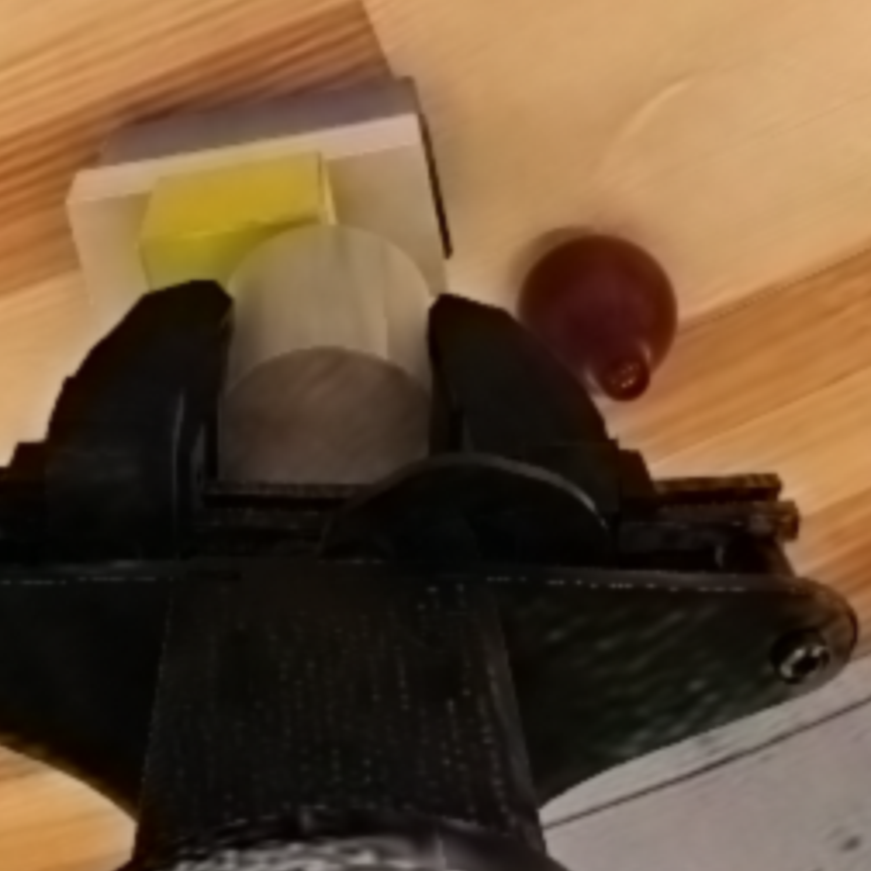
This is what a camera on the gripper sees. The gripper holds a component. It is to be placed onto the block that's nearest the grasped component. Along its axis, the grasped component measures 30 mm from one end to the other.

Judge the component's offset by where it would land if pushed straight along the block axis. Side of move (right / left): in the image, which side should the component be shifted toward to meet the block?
Left
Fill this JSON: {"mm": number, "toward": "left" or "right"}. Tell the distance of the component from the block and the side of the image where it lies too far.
{"mm": 11, "toward": "right"}
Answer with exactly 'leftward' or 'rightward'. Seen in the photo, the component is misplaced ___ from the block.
rightward
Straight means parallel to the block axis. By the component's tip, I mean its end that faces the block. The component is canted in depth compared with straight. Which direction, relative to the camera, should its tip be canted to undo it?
Away from the camera
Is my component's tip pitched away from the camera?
No.
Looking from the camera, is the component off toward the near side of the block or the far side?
Near side
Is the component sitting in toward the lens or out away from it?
in
